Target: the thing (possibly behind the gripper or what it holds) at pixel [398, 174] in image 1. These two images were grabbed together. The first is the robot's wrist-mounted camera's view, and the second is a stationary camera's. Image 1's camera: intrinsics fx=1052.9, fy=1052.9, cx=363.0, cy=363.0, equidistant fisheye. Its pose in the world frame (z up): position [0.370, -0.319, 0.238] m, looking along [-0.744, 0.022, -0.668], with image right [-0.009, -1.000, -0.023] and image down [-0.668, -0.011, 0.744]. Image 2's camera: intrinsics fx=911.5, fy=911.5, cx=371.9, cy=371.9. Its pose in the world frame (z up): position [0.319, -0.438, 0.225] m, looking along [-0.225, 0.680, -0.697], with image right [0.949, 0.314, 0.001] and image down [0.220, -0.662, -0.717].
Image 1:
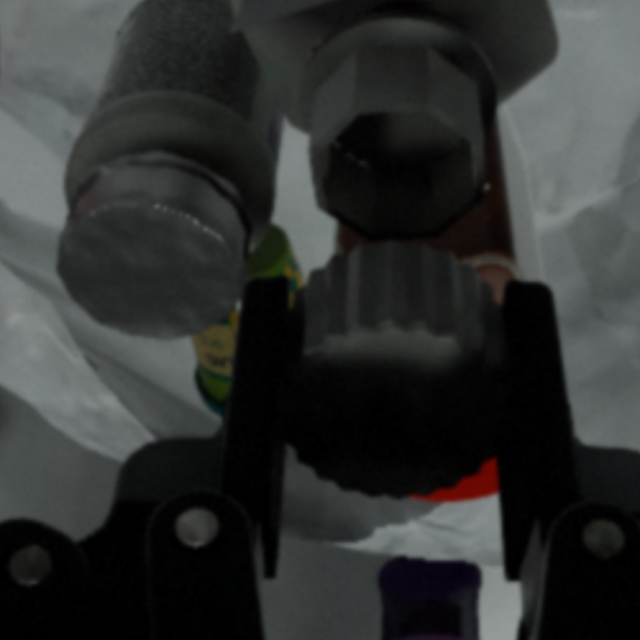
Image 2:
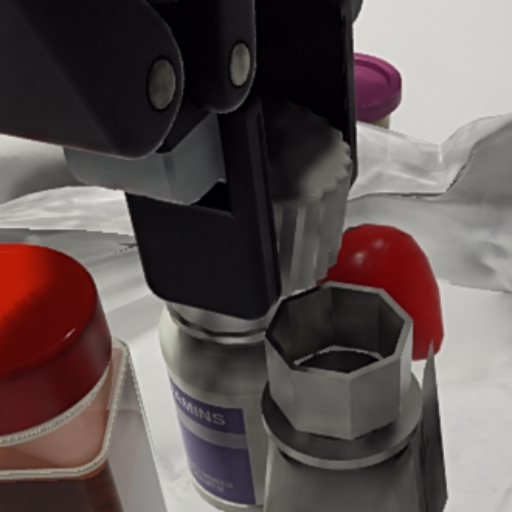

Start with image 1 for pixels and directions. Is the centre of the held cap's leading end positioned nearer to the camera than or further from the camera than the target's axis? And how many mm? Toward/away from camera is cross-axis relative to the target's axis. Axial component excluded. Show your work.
Image 1: leading end at [395, 334], target at [398, 174]
Image 2: leading end at [247, 235], target at [339, 327]
Let g be the gap along the axis, d the offset away from image 1's camera, and s the offset to the right in image 1
s ≈ -0.4 mm
In image 1 it looks 23.6 mm out along the axis: 0.61 g + 0.79 d = 23.6
In image 2 it looks -15.8 mm across the axis (right is positive): -0.94 d - 0.35 s = -15.8
Solving: g = 16.7 mm, d = 17.0 mm
So: further, 17.0 mm
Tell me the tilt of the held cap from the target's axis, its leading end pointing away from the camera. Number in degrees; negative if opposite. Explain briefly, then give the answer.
If it were straight, the held cap would be seen about 46° from end-on
It's seen about 37° from end-on
Its tail end leans 46 - 37 = 9° nearer to the camera, so its leading end points further from the camera
So: 9
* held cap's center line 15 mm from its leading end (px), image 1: [395, 399]
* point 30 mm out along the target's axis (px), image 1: [398, 318]
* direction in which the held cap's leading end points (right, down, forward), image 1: [0.02, -0.62, 0.79]
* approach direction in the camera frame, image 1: [0.02, -0.74, 0.67]
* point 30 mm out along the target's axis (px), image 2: [335, 188]
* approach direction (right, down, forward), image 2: [0.00, 0.72, 0.70]
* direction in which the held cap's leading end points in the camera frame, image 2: [-0.16, 0.67, 0.73]
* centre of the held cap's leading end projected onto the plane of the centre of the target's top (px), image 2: [255, 308]
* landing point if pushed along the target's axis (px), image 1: [395, 259]
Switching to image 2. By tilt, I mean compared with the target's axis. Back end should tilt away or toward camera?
away
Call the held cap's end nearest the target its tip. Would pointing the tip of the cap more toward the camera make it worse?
No
